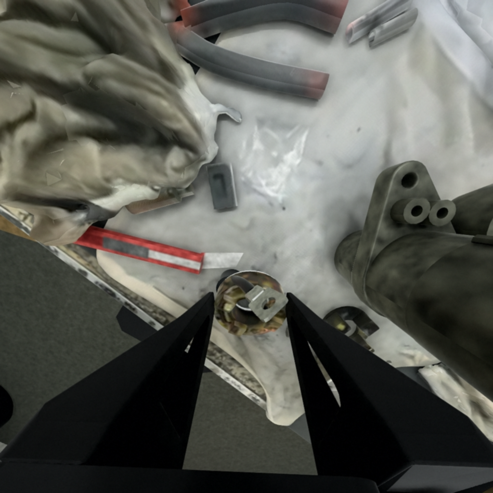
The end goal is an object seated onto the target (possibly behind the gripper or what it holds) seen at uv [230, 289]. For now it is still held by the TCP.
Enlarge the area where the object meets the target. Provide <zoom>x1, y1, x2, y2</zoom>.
<zoom>150, 230, 340, 420</zoom>
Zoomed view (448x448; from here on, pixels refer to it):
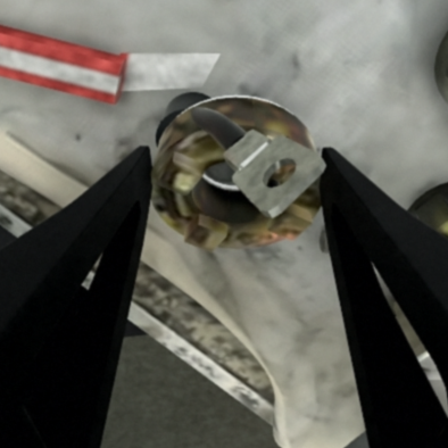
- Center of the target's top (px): [188, 139]
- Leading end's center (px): [236, 157]
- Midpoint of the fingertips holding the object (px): [235, 162]
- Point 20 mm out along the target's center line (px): [181, 170]
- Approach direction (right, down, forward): [0.02, -0.24, 0.97]
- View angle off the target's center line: 30°
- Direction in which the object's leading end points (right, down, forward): [0.01, -0.45, 0.89]
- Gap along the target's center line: 15 mm
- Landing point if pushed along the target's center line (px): [236, 134]
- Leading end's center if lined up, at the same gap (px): [183, 162]

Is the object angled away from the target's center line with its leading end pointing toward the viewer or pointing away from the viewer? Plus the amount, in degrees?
Toward, 13°

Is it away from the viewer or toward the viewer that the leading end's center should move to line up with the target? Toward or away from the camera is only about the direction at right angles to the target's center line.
Away

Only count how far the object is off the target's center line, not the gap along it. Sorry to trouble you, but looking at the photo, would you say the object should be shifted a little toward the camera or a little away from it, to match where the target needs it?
away

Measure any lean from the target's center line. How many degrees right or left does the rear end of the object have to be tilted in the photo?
2° left.

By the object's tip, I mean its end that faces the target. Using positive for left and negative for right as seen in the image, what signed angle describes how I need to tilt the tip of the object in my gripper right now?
-2°
